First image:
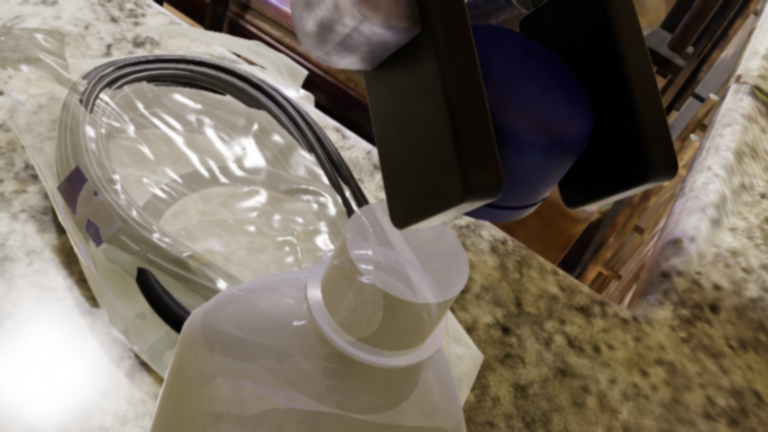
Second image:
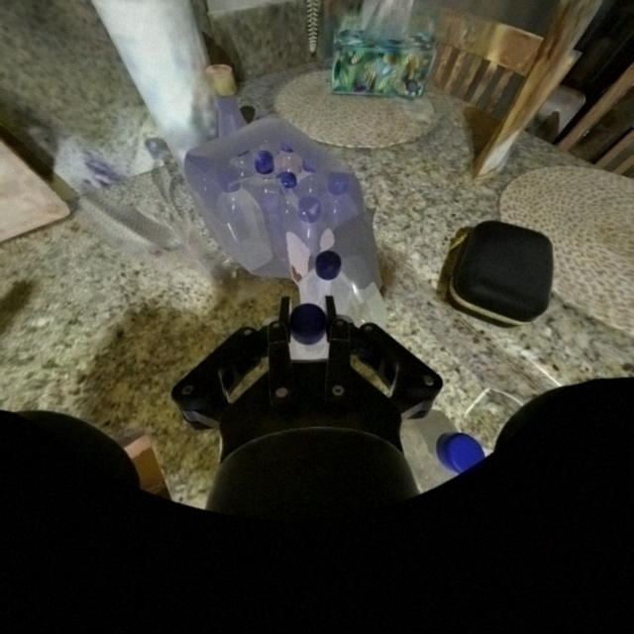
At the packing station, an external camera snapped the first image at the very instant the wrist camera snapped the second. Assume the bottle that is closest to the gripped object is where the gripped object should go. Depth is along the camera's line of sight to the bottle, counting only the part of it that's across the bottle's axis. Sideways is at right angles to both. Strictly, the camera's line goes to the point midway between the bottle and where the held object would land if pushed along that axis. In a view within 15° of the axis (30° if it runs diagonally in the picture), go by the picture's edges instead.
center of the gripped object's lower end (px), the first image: (467, 154)
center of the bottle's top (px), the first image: (408, 249)
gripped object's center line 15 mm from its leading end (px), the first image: (507, 93)
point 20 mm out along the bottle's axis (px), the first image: (447, 176)
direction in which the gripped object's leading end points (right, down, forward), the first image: [-0.36, 0.62, 0.69]
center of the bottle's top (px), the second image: (310, 338)
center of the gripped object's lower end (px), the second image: (308, 328)
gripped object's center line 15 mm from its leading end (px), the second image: (307, 320)
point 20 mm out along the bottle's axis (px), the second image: (310, 330)
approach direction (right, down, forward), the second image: [-0.02, 0.43, 0.90]
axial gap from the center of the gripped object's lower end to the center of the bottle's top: 25.3 mm
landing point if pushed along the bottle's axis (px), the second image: (308, 338)
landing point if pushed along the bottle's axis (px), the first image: (417, 247)
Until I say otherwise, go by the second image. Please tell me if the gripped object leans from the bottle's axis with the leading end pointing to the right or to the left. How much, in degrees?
0°
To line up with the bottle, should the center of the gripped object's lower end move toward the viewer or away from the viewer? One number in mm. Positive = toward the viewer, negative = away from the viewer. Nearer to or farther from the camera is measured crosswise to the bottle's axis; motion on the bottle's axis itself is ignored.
-0.1
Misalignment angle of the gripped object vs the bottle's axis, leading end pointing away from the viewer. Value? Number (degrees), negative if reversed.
-4
